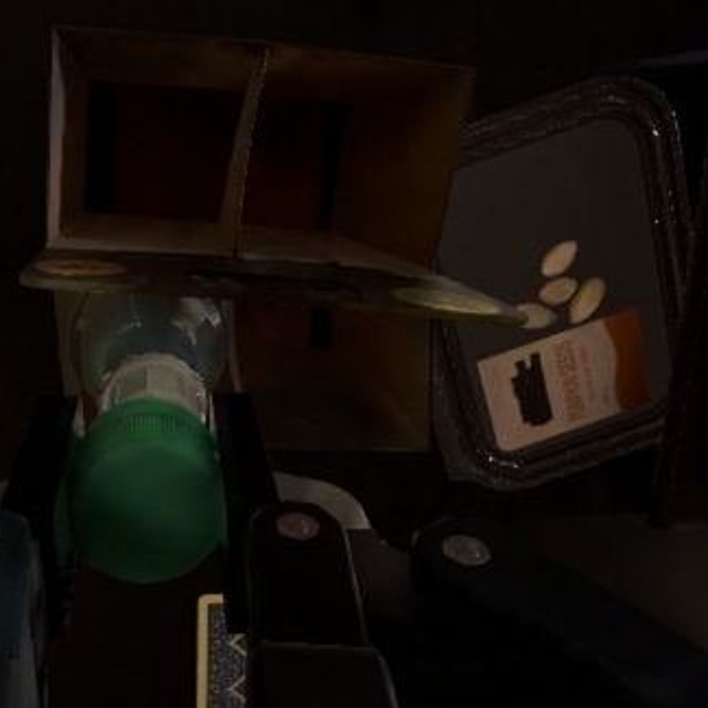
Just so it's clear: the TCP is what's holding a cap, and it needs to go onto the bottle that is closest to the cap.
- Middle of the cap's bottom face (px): (147, 461)
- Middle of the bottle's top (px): (154, 433)
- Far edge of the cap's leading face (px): (150, 523)
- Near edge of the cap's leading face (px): (144, 396)
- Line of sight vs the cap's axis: 25.7°
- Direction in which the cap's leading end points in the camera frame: [-0.06, -0.28, 0.96]
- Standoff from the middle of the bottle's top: 22.5 mm
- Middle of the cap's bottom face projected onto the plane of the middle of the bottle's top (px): (146, 415)
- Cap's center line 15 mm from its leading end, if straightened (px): (148, 503)
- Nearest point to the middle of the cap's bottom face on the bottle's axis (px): (157, 482)
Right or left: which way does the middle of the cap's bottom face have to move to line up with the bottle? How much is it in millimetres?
Right, 1.7 mm
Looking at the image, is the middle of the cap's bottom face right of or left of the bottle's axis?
Left
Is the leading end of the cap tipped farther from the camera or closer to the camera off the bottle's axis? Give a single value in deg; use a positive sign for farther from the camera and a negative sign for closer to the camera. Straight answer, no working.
-0.1
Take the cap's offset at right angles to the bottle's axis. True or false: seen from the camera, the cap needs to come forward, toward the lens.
False
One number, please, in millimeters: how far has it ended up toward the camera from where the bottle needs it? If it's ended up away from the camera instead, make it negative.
+4.2 mm
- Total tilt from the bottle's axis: 1.4°
